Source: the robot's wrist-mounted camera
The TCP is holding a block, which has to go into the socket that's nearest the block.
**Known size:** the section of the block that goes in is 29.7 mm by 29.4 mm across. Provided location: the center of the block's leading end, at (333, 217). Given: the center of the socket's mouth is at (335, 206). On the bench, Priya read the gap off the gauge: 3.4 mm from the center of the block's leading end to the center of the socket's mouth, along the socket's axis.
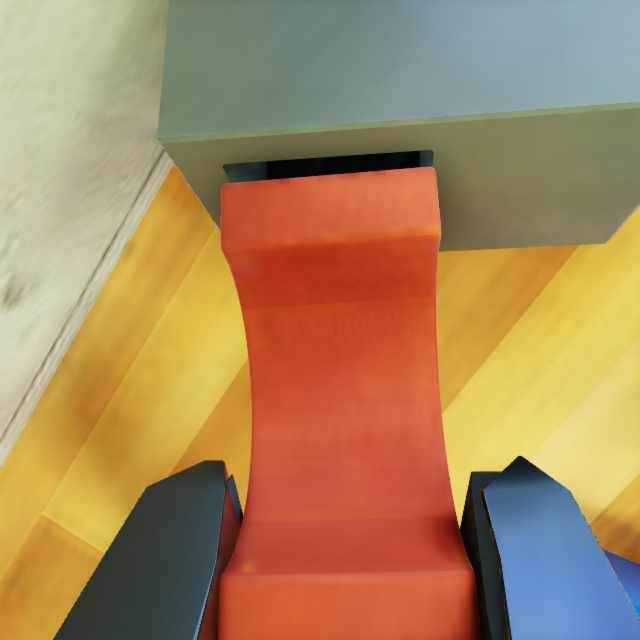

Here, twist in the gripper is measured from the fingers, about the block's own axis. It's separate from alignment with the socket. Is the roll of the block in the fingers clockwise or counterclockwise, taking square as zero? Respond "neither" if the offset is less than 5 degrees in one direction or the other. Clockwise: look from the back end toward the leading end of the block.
neither
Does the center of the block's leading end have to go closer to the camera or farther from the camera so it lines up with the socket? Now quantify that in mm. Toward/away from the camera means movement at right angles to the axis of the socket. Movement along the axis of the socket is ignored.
farther, 2.7 mm
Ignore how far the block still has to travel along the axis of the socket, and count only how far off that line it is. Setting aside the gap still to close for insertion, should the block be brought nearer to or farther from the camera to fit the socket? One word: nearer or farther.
farther
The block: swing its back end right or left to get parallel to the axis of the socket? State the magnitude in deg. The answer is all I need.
left, 2 degrees
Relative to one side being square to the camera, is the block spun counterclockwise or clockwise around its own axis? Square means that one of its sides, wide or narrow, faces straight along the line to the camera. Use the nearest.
counterclockwise
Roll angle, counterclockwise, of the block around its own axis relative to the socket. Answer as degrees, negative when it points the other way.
-1
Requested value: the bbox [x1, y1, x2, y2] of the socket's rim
[221, 149, 434, 246]
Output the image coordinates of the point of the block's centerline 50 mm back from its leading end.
(349, 550)
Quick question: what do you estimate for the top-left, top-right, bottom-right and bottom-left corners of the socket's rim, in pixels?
(221, 164), (434, 149), (424, 238), (265, 246)
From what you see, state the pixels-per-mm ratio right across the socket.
6.0
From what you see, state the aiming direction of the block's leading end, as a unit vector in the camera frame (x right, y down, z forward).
[-0.04, -0.96, 0.27]
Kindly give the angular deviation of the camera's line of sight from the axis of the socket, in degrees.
63 degrees
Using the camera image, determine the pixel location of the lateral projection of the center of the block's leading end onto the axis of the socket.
(335, 225)
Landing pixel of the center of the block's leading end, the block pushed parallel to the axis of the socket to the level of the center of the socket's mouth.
(333, 198)
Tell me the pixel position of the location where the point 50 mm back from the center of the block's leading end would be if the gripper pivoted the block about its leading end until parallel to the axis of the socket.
(336, 550)
